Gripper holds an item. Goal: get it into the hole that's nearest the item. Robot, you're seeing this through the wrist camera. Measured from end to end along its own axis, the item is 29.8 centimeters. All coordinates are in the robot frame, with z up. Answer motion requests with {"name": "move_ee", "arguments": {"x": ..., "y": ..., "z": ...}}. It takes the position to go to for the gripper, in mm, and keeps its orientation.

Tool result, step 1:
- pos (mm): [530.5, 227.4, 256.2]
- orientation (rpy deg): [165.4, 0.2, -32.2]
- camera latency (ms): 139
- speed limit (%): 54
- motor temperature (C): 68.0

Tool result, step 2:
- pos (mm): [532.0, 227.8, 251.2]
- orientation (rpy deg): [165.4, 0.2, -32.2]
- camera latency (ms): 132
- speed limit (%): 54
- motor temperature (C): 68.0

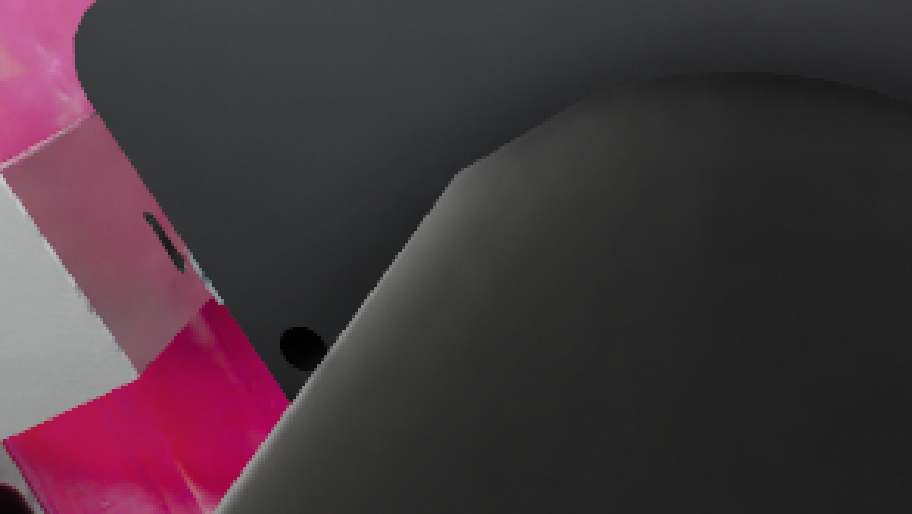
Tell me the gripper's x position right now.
532.0 mm
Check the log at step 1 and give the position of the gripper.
[530.5, 227.4, 256.2]
